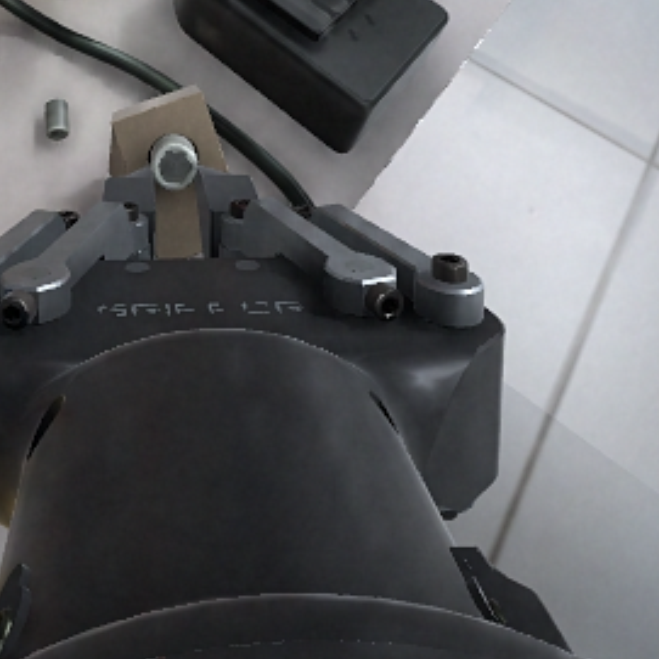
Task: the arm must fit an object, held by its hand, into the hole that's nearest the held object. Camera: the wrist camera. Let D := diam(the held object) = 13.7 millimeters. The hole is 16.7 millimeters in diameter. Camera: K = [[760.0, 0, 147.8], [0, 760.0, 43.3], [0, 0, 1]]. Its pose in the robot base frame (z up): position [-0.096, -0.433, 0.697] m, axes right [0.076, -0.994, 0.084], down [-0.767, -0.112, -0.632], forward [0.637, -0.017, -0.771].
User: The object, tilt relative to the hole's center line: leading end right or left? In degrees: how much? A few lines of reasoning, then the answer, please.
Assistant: Leading end at [173, 155]
10 mm back along its center line: [173, 162]
If it were straight, that would be at [174, 161]
The difference has a component of 0.6 px left
At about 3.31 px/mm, that's 0.6 / 3.31 = 0.2 mm
Its back end leans asin(0.2 / 10) = 1° that way, so its leading end points right
Answer: 1 degree right
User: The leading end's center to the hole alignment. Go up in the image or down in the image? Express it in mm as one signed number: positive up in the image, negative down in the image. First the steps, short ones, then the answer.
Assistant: Leading end at [173, 155], hole at [173, 159]
Gap along the axis ≈ 0.8 mm
Pushed straight in, it lands at [172, 155]
Its miss has a component of 4.9 px up in the image
Scale that way ≈ 3.15 px/mm
Offset = 4.9 / 3.15 = 1.6 mm
Answer: -1.6
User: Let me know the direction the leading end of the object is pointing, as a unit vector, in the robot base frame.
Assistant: [0.68, -0.02, -0.73]
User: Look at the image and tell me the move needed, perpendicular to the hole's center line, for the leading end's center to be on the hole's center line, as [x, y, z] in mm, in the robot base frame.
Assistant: [-1.1, -0.5, -1.0]
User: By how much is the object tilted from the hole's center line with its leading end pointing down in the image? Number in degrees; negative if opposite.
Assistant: -2
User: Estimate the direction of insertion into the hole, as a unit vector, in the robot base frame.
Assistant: [0.65, 0.00, -0.76]
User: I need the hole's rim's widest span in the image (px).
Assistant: 53
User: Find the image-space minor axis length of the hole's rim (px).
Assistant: 53
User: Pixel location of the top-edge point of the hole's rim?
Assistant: [173, 133]
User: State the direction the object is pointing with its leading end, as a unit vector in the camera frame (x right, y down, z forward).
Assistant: [0.01, -0.06, 1.00]
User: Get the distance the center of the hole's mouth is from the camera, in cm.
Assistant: 24.4 cm
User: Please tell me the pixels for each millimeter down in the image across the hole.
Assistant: 3.1
